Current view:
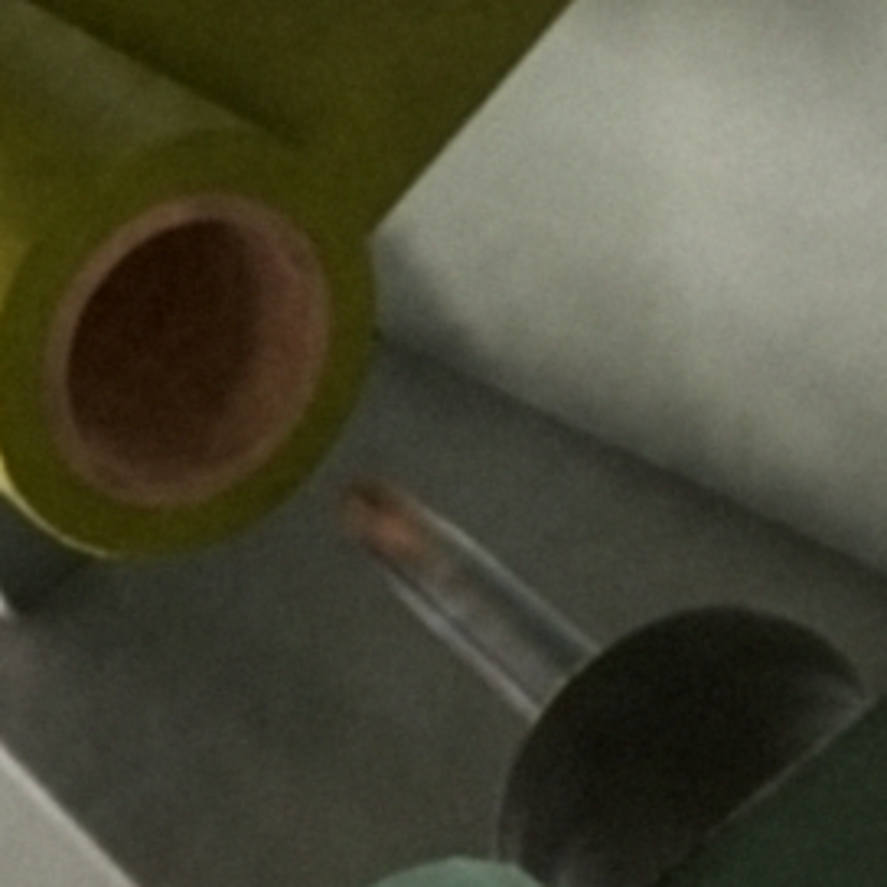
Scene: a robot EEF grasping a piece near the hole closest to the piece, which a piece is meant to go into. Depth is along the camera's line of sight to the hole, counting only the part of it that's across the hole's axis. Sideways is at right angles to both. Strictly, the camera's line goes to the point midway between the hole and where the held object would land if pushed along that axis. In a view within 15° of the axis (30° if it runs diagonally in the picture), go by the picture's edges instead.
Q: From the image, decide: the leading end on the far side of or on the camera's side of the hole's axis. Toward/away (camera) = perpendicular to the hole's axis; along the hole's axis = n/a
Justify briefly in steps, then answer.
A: Leading end at (345, 486), hole at (191, 354)
Gap along the axis ≈ 8.4 mm
Pushed straight in, it lands at (283, 442)
Its miss has a component of 126.1 px away from the camera
Scale that way ≈ 10.88 px/mm
Offset = 126.1 / 10.88 = 11.6 mm
So: Far side
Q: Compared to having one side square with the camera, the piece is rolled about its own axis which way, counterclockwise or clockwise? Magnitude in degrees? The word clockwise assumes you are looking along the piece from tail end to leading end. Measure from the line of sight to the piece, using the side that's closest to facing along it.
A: 4° clockwise
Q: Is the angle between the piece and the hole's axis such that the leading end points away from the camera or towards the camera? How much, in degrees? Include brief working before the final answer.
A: If it were straight, the piece would be seen about 42° from end-on
It's seen about 37° from end-on
Its tail end leans 42 - 37 = 5° towards the camera, so its leading end points away from the camera
So: 5° away
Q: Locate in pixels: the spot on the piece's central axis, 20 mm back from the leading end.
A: (480, 612)
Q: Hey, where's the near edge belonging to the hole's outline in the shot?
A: (95, 285)
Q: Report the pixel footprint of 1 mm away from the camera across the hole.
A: 11.4
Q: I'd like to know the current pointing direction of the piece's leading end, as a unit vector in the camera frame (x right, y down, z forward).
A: [-0.45, -0.46, 0.76]
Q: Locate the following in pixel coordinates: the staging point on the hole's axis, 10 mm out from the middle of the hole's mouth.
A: (264, 406)
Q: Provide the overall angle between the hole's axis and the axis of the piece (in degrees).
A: 7
